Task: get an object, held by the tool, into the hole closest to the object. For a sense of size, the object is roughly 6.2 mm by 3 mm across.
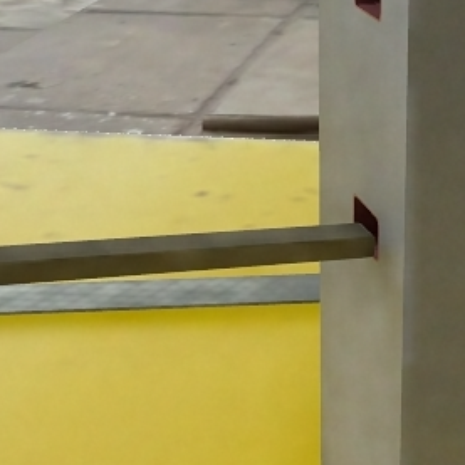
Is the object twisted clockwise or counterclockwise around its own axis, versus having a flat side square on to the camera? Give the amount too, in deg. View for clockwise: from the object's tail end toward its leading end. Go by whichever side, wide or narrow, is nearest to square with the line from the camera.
22 degrees clockwise

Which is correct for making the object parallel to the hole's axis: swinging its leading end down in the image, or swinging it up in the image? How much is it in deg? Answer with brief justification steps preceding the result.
Leading end at (368, 239)
30 mm back along its center line: (146, 255)
If it were straight, that would be at (146, 273)
The difference has a component of 17.9 px up in the image
At about 7.97 px/mm, that's 17.9 / 7.97 = 2.2 mm
Its tail end leans asin(2.2 / 30) = 4° that way, so its leading end points down in the image
=> 4 degrees up

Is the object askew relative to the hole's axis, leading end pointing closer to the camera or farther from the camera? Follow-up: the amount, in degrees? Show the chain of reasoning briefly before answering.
If it were straight, the object would be seen about 71° from end-on
It's seen about 69° from end-on
Its tail end leans 71 - 69 = 2° closer to the camera, so its leading end points farther from the camera
=> 2 degrees farther

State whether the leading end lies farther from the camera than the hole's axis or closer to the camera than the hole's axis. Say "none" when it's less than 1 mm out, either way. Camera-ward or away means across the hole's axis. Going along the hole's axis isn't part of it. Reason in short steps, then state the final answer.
Leading end at (368, 239), hole at (365, 227)
Gap along the axis ≈ 1.0 mm
Pushed straight in, it lands at (374, 238)
Its miss has a component of 7.1 px closer to the camera
Scale that way ≈ 2.39 px/mm
Offset = 7.1 / 2.39 = 3.0 mm
=> Closer

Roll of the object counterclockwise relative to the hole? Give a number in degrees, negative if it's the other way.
3
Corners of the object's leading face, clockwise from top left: (360, 221), (377, 237), (375, 258), (359, 242)
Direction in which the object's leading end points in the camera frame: [0.94, -0.02, 0.34]
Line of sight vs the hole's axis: 71 degrees
